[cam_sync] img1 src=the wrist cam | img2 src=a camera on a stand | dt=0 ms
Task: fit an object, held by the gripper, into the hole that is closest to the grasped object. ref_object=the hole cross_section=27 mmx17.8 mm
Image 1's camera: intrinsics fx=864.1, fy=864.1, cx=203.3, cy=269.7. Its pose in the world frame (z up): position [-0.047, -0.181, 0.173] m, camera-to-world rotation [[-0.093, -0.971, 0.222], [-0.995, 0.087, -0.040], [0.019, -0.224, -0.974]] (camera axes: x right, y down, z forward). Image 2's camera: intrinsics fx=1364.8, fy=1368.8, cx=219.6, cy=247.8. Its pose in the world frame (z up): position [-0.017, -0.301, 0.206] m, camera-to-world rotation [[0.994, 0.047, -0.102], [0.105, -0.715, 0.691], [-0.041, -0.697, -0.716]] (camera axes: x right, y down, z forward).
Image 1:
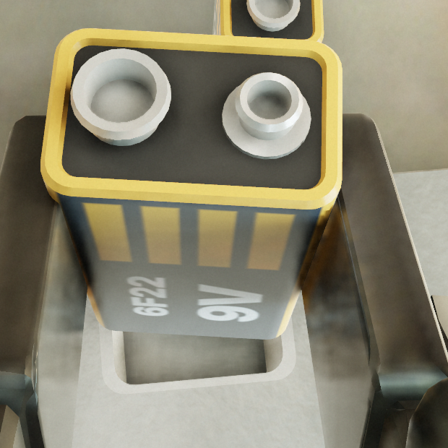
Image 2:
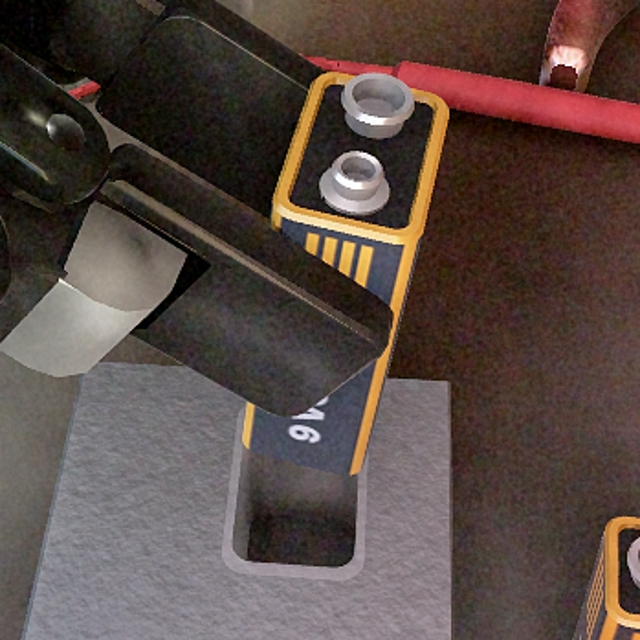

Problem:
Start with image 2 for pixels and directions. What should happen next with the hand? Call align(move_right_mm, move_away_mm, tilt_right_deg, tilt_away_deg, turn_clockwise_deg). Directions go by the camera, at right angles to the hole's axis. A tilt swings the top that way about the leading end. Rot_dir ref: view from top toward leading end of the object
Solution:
align(-2.8, -0.1, -6, 1, -9)
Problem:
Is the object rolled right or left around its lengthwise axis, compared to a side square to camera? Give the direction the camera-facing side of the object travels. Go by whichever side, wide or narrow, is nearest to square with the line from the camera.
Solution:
left
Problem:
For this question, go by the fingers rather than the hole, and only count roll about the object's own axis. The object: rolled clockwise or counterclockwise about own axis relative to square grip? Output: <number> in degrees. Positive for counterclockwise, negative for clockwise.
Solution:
-4
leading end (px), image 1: (194, 277)
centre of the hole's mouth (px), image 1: (195, 323)
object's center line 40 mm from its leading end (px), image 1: (194, 138)
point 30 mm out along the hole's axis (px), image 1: (198, 284)
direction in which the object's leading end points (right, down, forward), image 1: [-0.01, 0.33, 0.94]
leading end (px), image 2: (318, 391)
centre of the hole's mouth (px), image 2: (298, 485)
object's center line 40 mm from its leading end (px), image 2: (359, 181)
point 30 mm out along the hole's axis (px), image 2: (298, 356)
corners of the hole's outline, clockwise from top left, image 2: (246, 409), (360, 416), (354, 569), (229, 560)
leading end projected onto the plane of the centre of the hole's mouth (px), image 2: (316, 485)
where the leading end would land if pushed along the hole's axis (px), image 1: (192, 307)
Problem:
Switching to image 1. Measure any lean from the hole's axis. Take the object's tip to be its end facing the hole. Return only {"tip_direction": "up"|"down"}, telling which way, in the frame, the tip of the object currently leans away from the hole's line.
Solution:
{"tip_direction": "down"}
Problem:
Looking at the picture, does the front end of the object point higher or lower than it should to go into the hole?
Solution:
lower
